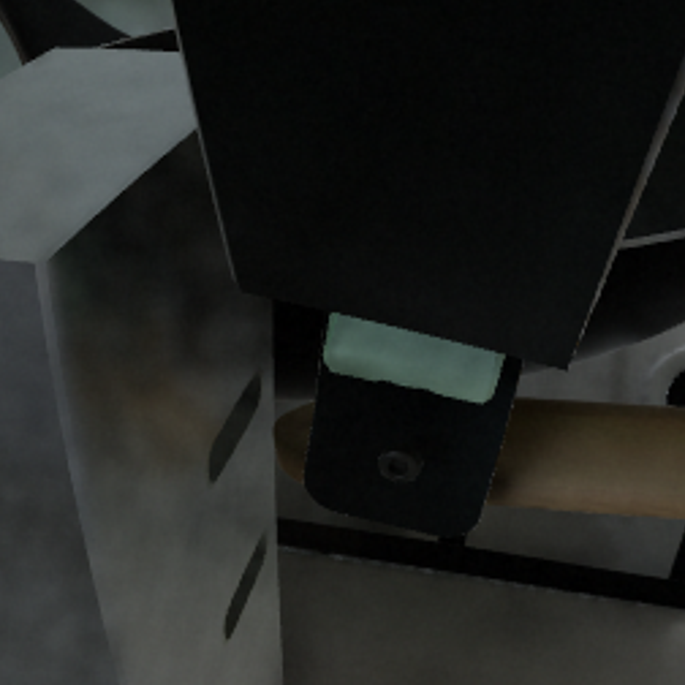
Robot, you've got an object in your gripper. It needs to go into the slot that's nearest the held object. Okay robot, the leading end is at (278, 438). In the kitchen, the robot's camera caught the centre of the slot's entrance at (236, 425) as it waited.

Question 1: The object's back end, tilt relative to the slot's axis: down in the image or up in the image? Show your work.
Leading end at (278, 438)
50 mm back along its center line: (639, 454)
If it were straight, that would be at (629, 507)
The difference has a component of 52.8 px up in the image
At about 7.39 px/mm, that's 52.8 / 7.39 = 7.1 mm
Its back end leans asin(7.1 / 50) = 8° that way, so its leading end points down in the image
Final answer: Up

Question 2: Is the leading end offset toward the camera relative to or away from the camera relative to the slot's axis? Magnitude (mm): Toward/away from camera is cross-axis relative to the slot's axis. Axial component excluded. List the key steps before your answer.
Leading end at (278, 438), slot at (236, 425)
Gap along the axis ≈ 6.1 mm
Pushed straight in, it lands at (238, 431)
Its miss has a component of 3.3 px away from the camera
Scale that way ≈ 2.05 px/mm
Offset = 3.3 / 2.05 = 1.6 mm
Final answer: Away, 1.6 mm

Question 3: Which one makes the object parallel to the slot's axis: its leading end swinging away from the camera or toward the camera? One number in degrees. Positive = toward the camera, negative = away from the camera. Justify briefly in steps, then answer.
If it were straight, the object would be seen about 75° from end-on
It's seen about 69° from end-on
Its back end leans 75 - 69 = 6° toward the camera, so its leading end points away from the camera
Final answer: +6
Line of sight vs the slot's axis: 73°
